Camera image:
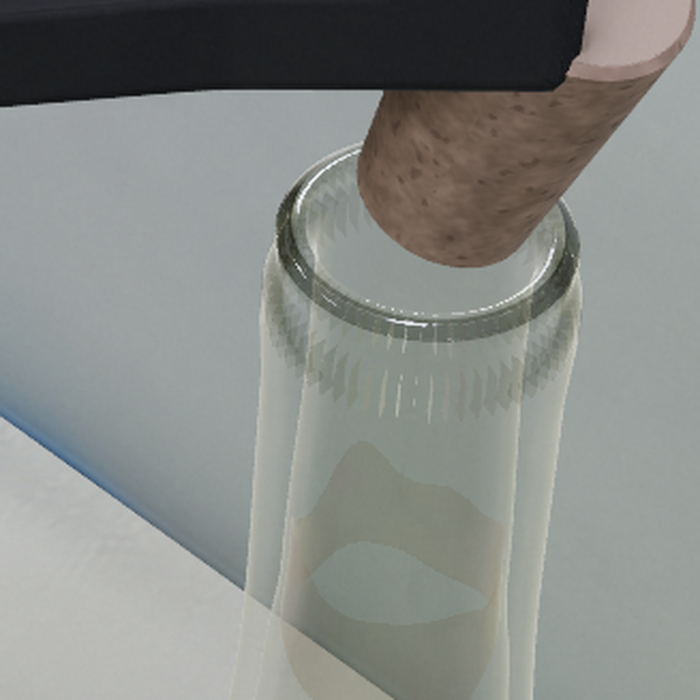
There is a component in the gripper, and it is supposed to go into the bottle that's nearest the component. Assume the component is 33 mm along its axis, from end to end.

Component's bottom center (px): [441, 197]
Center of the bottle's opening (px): [428, 228]
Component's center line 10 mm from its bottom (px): [480, 131]
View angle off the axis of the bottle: 49 degrees
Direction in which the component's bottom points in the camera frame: [-0.33, 0.57, 0.75]
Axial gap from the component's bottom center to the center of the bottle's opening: 0.0051 m
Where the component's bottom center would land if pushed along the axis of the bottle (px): [437, 240]
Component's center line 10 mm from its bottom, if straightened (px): [449, 112]
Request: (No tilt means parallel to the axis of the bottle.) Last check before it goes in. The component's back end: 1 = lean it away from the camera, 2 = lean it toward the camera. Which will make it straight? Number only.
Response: 1
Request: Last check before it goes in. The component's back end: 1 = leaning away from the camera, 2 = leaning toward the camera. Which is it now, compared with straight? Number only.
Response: 2
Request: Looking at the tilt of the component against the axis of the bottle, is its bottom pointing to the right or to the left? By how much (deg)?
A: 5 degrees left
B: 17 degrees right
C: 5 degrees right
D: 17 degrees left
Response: D
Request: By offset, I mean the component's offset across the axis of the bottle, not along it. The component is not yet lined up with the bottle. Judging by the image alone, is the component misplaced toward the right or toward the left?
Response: Toward the right
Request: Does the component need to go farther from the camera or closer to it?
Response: Farther from the camera, by 1.6 mm.
